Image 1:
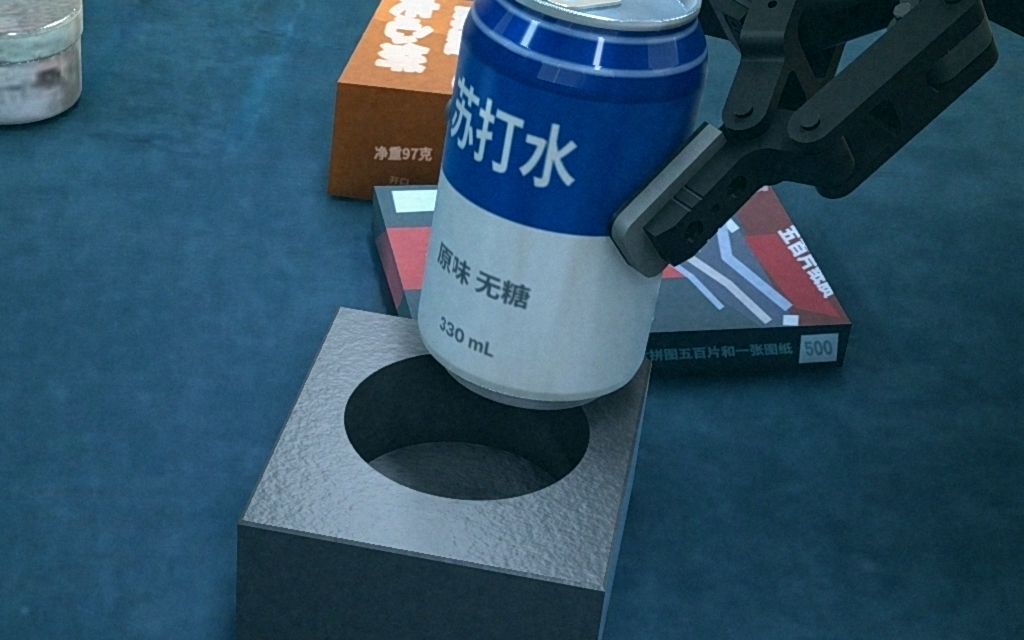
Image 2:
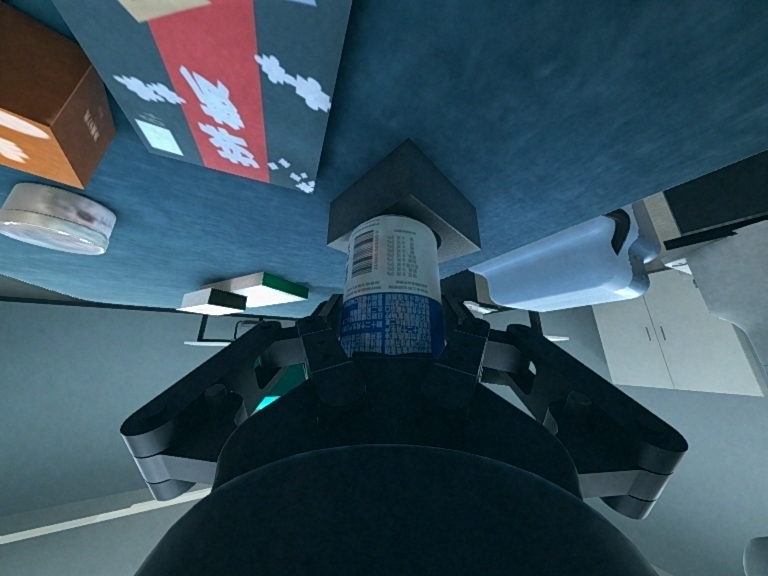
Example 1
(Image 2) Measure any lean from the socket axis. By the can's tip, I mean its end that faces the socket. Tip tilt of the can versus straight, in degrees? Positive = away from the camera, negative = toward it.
+6°
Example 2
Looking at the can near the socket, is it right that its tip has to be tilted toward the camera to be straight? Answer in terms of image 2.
Yes
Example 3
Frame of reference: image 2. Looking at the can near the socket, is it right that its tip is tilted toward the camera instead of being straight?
No
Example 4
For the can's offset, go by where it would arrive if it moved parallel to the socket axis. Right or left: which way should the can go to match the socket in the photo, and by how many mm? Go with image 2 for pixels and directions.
Right, 7.8 mm
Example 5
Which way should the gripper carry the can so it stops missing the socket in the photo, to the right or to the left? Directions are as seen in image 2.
It should carry it to the right.
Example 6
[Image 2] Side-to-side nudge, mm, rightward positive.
7.8 mm
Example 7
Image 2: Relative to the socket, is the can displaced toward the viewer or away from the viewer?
Toward the viewer
